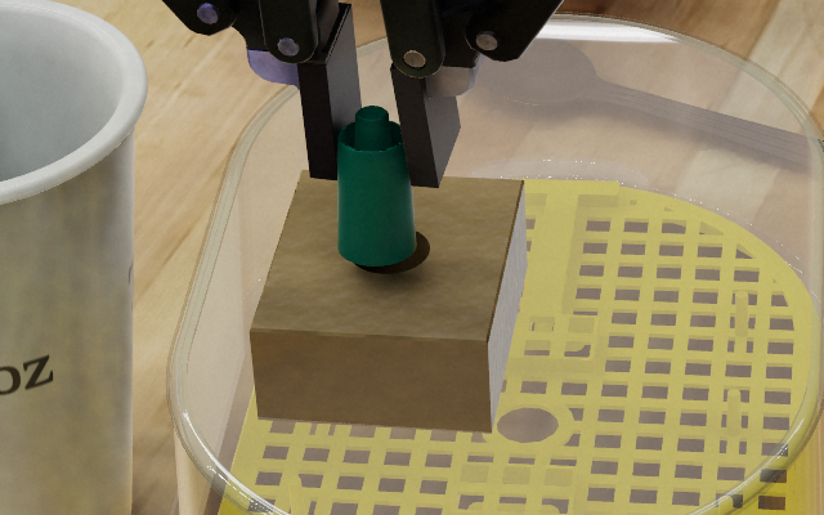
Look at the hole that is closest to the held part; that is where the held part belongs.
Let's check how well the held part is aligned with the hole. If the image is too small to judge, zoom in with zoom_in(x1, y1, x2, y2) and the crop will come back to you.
zoom_in(250, 30, 560, 340)
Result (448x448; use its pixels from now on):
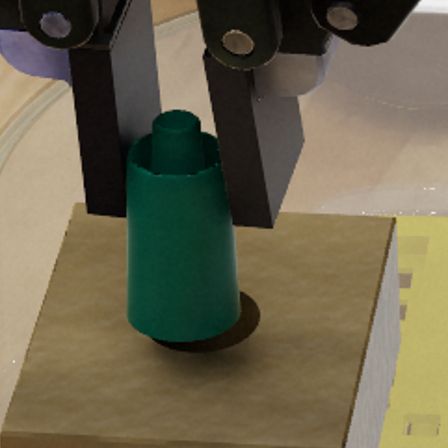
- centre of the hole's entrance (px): x=201, y=317
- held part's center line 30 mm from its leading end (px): x=177, y=152
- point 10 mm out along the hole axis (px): x=198, y=268
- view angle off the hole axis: 54°
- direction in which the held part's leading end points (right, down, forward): [0.03, 0.85, 0.52]
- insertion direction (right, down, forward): [0.05, 0.81, 0.58]
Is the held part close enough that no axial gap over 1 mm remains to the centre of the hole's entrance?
no
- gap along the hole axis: 6.9 mm
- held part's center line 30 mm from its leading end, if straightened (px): x=173, y=160
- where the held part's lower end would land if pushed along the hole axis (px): x=186, y=346
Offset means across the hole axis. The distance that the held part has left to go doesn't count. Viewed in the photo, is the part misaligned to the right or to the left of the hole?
Left
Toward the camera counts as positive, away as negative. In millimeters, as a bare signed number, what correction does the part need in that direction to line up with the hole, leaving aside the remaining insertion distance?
-7.9
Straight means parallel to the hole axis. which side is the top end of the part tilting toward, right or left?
right
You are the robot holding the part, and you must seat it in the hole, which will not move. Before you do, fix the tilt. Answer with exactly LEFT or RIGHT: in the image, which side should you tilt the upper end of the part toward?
LEFT
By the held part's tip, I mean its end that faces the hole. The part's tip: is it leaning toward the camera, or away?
toward
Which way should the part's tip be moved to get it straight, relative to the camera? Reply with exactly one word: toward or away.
away
